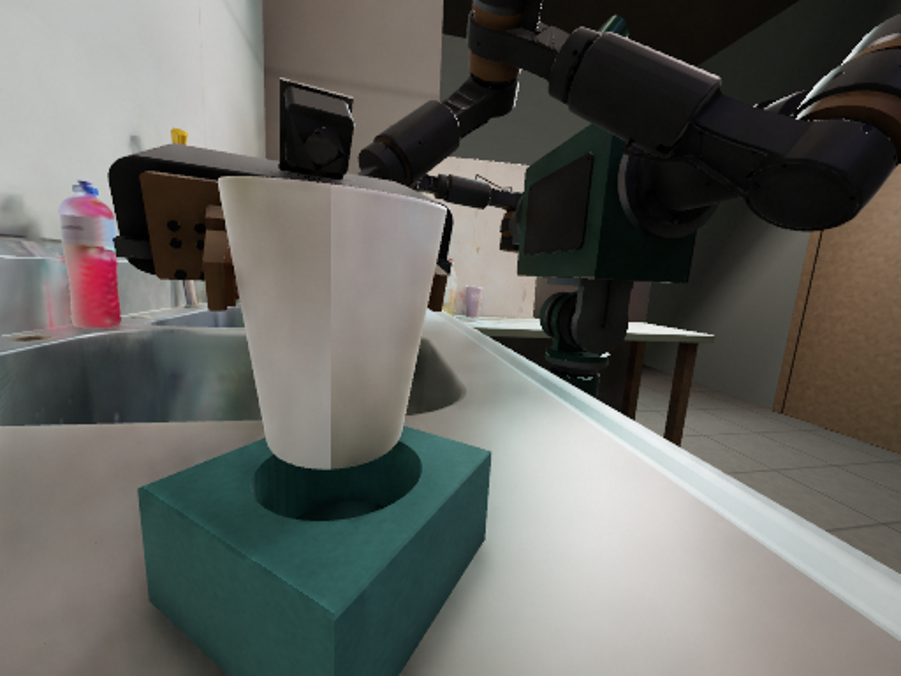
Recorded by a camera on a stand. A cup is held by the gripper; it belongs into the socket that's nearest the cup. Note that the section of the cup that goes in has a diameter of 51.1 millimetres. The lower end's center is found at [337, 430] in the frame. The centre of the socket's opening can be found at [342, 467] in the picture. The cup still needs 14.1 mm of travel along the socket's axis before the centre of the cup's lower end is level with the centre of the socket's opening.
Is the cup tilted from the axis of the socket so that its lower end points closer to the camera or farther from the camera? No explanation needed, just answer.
Farther
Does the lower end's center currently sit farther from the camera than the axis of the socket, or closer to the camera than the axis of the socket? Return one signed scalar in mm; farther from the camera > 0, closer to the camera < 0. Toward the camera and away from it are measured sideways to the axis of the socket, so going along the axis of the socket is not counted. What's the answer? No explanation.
0
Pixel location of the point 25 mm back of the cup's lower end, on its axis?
[339, 362]
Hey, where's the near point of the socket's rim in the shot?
[342, 519]
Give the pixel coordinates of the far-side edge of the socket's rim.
[341, 433]
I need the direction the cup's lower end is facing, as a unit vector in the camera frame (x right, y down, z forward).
[-0.10, 0.96, 0.26]
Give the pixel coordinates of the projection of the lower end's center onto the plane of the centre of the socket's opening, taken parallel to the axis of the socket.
[337, 468]
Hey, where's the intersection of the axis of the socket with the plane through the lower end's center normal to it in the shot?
[342, 429]
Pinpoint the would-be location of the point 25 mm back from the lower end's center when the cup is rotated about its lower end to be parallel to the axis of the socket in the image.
[337, 360]
